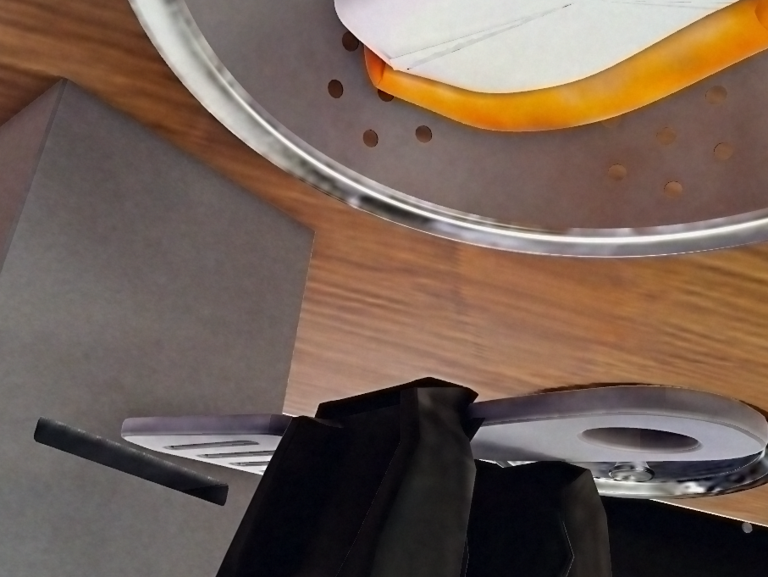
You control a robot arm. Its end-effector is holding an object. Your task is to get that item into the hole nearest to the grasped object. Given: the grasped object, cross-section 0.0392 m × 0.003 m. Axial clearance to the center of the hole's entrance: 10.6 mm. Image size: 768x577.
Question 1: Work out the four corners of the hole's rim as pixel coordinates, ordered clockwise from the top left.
(39, 414), (229, 484), (224, 507), (32, 440)

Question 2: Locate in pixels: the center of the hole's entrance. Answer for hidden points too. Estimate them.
(138, 463)

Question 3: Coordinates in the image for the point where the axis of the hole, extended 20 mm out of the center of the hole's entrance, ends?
(205, 450)

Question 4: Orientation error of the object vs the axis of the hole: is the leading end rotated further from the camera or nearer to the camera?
further

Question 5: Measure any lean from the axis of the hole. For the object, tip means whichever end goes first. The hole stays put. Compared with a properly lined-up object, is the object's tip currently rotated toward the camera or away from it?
The tip is rotated 3° away from the camera.

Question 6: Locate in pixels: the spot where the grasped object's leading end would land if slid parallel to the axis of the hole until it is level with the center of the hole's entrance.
(166, 460)

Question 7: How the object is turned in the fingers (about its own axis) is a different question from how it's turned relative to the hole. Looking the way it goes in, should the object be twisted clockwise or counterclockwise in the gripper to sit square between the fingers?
It should be twisted clockwise in the gripper.

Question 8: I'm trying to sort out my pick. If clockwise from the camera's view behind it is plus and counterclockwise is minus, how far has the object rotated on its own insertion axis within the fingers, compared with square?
-10°

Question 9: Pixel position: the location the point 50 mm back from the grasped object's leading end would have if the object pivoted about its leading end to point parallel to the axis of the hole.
(411, 409)

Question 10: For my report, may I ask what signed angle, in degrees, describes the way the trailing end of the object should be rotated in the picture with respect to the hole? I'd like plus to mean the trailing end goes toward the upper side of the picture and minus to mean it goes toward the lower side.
+5°

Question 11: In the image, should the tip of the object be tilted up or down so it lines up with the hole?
down

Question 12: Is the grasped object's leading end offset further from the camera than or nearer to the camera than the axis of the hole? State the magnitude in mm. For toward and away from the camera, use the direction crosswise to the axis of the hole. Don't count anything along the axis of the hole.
further, 6 mm

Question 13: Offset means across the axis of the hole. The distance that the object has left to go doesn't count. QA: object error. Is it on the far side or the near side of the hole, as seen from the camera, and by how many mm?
Far side, 6 mm

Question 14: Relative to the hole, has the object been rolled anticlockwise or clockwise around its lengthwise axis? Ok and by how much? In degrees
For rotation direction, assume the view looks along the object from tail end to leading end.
anticlockwise, 6 deg

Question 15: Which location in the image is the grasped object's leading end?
(201, 453)
